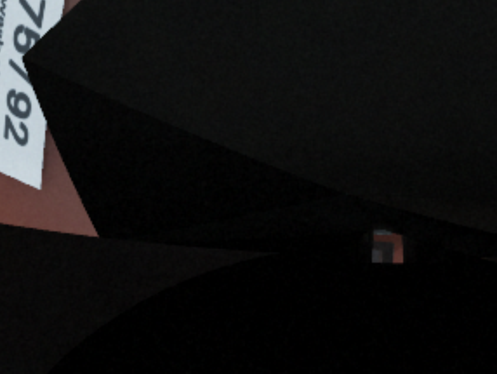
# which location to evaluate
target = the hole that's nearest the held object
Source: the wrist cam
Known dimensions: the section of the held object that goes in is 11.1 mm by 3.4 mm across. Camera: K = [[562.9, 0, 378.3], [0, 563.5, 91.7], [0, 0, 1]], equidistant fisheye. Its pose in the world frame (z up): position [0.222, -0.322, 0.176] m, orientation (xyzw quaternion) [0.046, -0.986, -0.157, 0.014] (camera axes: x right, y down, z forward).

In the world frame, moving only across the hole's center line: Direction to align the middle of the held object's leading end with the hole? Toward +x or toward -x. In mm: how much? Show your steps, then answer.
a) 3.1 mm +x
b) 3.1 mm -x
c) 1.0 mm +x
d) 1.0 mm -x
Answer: Move to the right ≈ -3.3 mm, along [-1.00, 0.02, 0.06]
Move away from the viewer ≈ 2.5 mm, along [-0.07, -0.34, -0.94]
x: -3.3 × -1.0 + 2.5 × -0.07 = 3.1 mm
Answer: a
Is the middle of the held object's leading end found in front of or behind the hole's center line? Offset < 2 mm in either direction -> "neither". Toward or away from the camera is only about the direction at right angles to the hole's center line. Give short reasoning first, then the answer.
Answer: Leading end at (373,231), hole at (358,254)
Gap along the axis ≈ 15.2 mm
Pushed straight in, it lands at (369,263)
Its miss has a component of 7.0 px toward the viewer
Scale that way ≈ 2.79 px/mm
Offset = 7.0 / 2.79 = 2.5 mm
Answer: in front
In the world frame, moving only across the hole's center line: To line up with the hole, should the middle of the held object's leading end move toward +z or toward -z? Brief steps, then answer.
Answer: Move to the right ≈ -3.3 mm, along [-1.00, 0.02, 0.06]
Move away from the viewer ≈ 2.5 mm, along [-0.07, -0.34, -0.94]
z: -3.3 × 0.06 + 2.5 × -0.94 = -2.5 mm
Answer: -z
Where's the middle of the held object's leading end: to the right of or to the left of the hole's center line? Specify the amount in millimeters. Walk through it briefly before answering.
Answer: Leading end at (373,231), hole at (358,254)
Gap along the axis ≈ 15.2 mm
Pushed straight in, it lands at (369,263)
Its miss has a component of 11.4 px to the right
Scale that way ≈ 3.45 px/mm
Offset = 11.4 / 3.45 = 3.3 mm
Answer: 3.3 mm right
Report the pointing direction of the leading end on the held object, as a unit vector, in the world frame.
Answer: [-0.03, 0.98, -0.21]
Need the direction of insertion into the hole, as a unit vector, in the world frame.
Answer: [0.00, 0.94, -0.35]
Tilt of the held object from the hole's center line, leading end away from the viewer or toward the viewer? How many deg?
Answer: 8 degrees toward
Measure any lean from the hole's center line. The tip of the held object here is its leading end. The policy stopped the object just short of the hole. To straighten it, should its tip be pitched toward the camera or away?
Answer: Its tip should be pitched away from the camera.
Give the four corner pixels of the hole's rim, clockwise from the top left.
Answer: (338,246), (380,250), (379,263), (337,258)
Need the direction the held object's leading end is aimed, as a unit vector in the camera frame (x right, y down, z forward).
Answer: [-0.06, 0.86, 0.50]
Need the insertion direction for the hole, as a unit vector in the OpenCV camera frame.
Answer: [-0.09, 0.78, 0.62]
